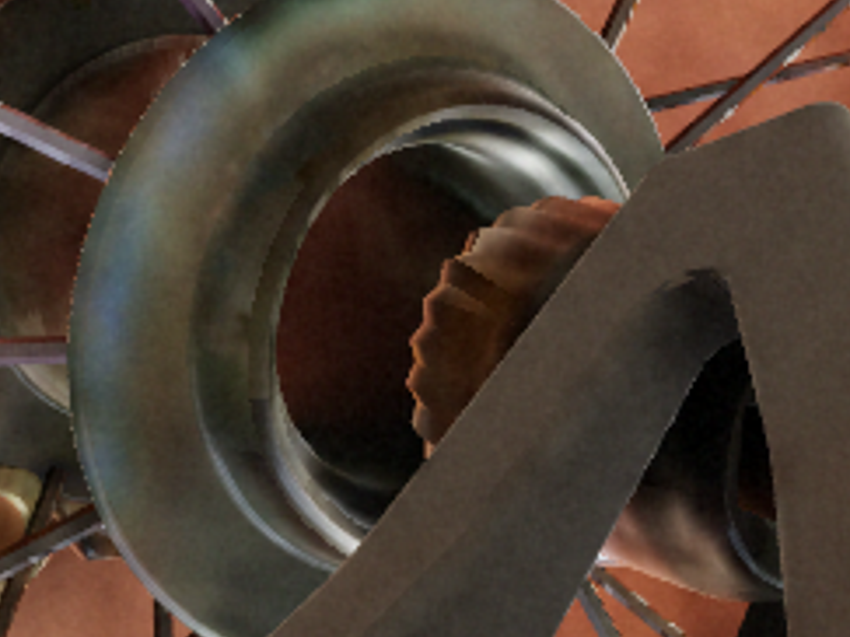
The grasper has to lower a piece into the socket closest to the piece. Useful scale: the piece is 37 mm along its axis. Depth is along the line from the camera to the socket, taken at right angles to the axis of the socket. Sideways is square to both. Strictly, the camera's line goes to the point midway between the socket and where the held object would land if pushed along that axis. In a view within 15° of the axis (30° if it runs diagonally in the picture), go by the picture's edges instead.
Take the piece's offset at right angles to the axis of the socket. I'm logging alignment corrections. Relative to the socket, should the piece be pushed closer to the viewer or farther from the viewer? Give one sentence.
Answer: It should be pushed farther from the viewer.
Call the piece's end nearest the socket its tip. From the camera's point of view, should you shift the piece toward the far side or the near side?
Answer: The far side
